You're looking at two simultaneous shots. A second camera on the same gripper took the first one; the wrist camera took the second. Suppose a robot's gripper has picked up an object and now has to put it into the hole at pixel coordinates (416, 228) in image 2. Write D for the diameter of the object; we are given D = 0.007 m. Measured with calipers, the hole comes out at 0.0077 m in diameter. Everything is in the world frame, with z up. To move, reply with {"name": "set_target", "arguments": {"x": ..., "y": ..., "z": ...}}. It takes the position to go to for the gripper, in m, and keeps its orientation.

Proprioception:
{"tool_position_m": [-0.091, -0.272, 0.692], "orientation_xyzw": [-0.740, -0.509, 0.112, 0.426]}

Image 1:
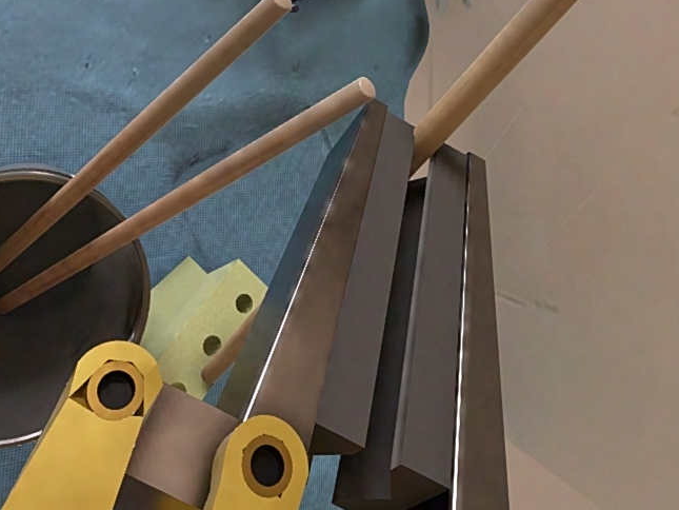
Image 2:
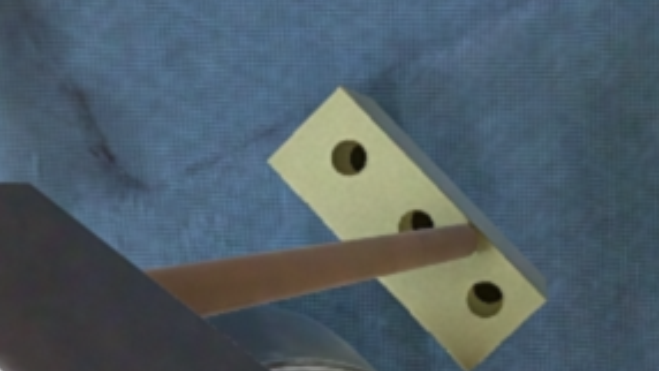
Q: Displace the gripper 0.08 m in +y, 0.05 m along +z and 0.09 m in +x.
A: {"name": "set_target", "arguments": {"x": -0.001, "y": -0.192, "z": 0.742}}
